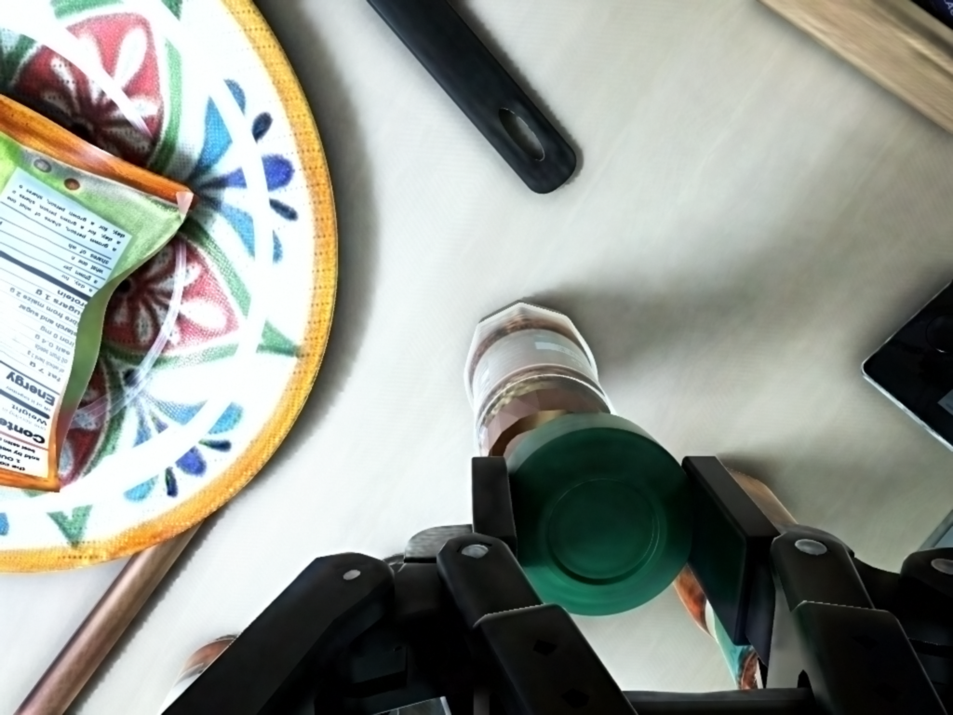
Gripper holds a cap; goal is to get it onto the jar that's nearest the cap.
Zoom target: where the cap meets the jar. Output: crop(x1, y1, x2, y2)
crop(380, 340, 680, 640)
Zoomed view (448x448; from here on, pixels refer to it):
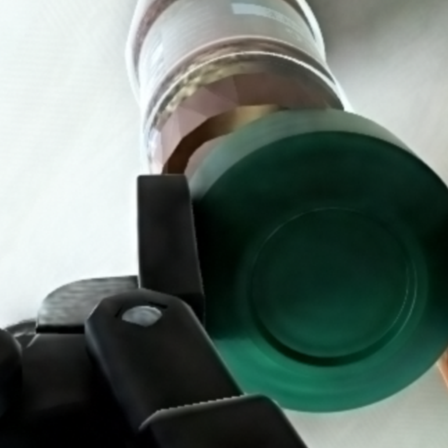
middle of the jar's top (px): (260, 207)
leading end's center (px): (308, 235)
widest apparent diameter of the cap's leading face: 266 px
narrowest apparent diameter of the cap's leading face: 249 px
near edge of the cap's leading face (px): (272, 112)
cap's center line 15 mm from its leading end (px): (325, 274)
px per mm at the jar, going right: 6.1
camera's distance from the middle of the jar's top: 19.1 cm
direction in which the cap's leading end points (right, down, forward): [-0.02, -0.19, 0.98]

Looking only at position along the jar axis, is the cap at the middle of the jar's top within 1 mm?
no
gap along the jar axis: 15 mm
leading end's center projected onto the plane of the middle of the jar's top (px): (294, 194)

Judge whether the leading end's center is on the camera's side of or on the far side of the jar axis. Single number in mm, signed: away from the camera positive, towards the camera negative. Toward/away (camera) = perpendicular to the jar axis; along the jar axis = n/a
-1

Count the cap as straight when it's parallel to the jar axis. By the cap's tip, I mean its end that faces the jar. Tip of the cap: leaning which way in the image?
Left

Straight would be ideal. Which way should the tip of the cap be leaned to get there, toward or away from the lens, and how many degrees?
Toward the lens, 5°

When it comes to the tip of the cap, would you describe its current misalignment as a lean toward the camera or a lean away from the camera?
Away

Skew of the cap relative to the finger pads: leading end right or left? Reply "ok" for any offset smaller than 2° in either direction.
ok
